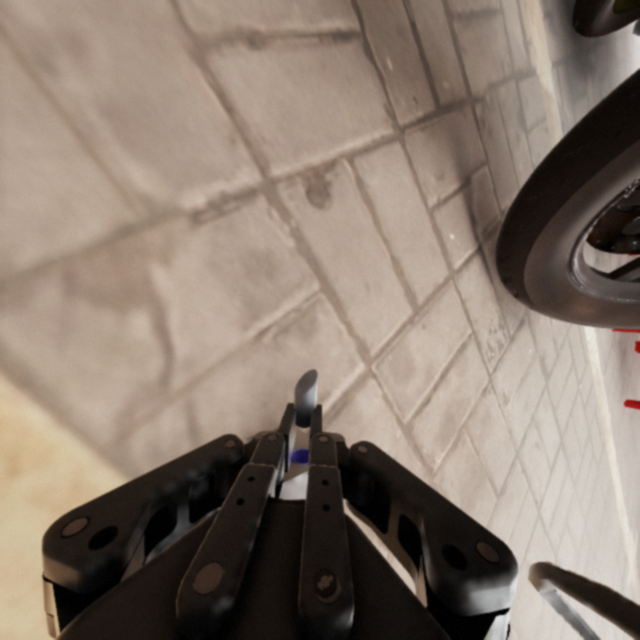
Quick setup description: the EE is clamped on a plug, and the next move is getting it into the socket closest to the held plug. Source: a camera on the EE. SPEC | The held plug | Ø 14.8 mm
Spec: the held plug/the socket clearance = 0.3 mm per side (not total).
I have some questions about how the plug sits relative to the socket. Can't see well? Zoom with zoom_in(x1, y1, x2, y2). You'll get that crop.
zoom_in(240, 330, 420, 510)
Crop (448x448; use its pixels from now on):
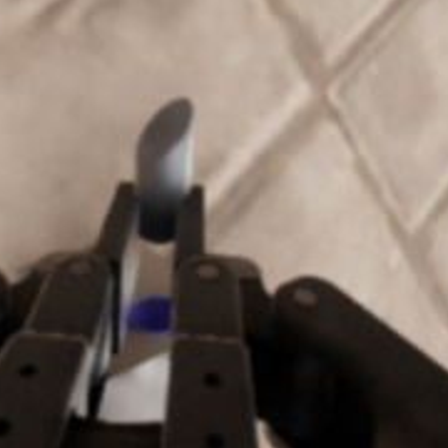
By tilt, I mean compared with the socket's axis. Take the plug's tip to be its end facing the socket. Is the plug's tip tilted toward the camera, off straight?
No.
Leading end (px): (159, 231)
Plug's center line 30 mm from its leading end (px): (164, 127)
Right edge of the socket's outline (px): (185, 314)
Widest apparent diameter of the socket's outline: 57 px
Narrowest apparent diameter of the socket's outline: 34 px
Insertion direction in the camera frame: [-0.05, 1.00, -0.03]
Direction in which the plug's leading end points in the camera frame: [-0.05, 0.99, 0.16]
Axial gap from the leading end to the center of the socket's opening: 23.1 mm
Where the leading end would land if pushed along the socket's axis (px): (155, 317)
